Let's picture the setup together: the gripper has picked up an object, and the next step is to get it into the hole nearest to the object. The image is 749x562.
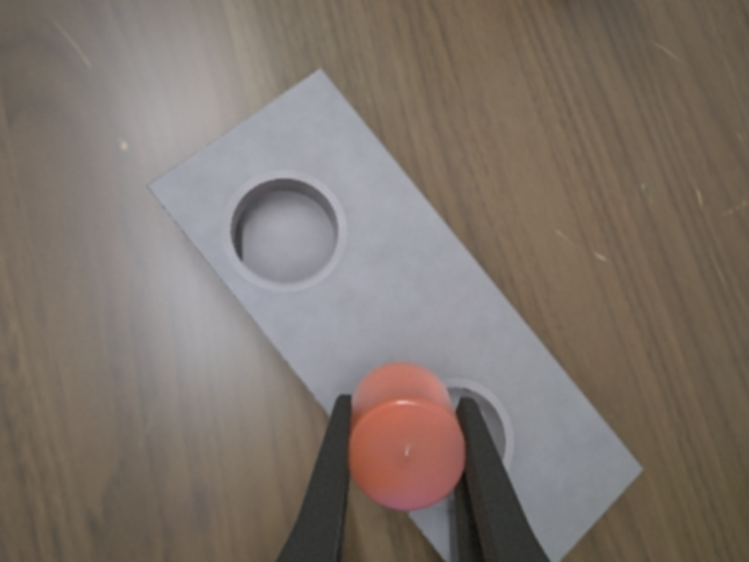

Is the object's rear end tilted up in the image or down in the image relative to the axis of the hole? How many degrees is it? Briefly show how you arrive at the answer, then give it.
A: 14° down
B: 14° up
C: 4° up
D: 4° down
Leading end at [400, 411]
20 mm back along its center line: [405, 445]
If it were straight, that would be at [421, 423]
The difference has a component of 21.5 px down in the image
At about 4.5 px/mm, that's 21.5 / 4.5 = 4.8 mm
Its rear end leans asin(4.8 / 20) = 14° that way, so its leading end points up in the image
=> A

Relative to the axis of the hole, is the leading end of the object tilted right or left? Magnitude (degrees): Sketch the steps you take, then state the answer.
Leading end at [400, 411]
20 mm back along its center line: [405, 445]
If it were straight, that would be at [421, 423]
The difference has a component of 15.0 px left
At about 4.19 px/mm, that's 15.0 / 4.19 = 3.6 mm
Its rear end leans asin(3.6 / 20) = 10° that way, so its leading end points right
=> 10° right

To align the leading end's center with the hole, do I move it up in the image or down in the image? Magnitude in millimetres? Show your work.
Leading end at [400, 411], hole at [455, 442]
Gap along the axis ≈ 5.4 mm
Pushed straight in, it lands at [396, 408]
Its miss has a component of 35.9 px up in the image
Scale that way ≈ 3.69 px/mm
Offset = 35.9 / 3.69 = 9.7 mm
=> 9.7 mm down

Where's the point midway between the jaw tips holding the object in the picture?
[403, 404]

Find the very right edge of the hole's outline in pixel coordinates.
[505, 440]

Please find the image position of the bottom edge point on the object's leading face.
[400, 459]

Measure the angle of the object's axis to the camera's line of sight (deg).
22
